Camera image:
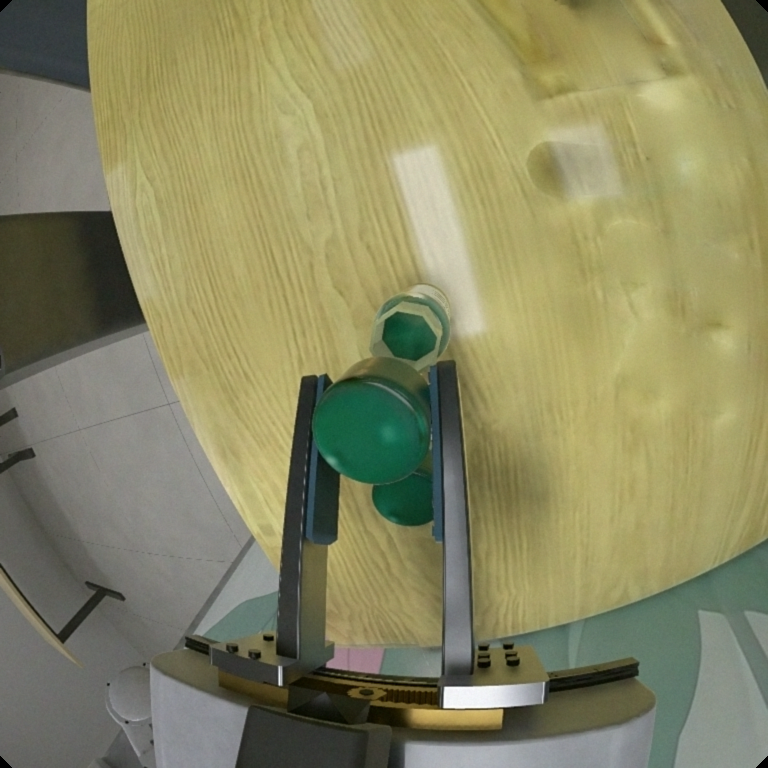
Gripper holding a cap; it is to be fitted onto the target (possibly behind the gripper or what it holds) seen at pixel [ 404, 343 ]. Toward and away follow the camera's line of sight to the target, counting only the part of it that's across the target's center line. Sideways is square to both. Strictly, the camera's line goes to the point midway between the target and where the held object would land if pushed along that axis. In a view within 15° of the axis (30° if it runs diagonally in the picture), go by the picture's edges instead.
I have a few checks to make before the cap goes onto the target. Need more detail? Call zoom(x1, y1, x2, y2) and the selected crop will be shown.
zoom(270, 250, 540, 520)
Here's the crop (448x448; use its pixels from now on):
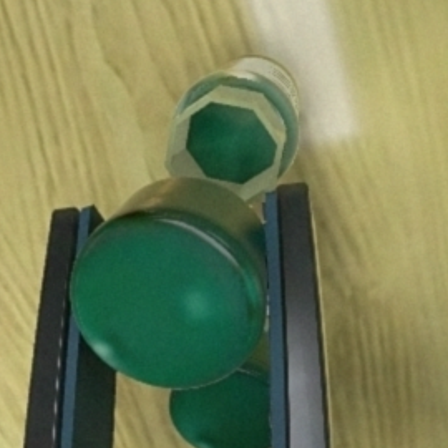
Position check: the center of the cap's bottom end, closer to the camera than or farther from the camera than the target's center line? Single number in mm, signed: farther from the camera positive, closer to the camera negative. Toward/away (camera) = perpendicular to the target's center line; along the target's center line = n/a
16.0
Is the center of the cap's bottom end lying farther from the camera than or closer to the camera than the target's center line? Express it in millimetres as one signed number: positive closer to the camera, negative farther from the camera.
-16.0
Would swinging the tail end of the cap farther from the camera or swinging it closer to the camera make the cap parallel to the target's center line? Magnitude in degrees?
0°
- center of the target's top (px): [223, 154]
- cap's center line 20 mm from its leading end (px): [167, 300]
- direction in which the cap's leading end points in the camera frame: [0.18, -0.33, 0.93]
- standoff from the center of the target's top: 25.2 mm
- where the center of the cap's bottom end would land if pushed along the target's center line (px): [206, 217]
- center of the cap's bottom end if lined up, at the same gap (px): [207, 184]
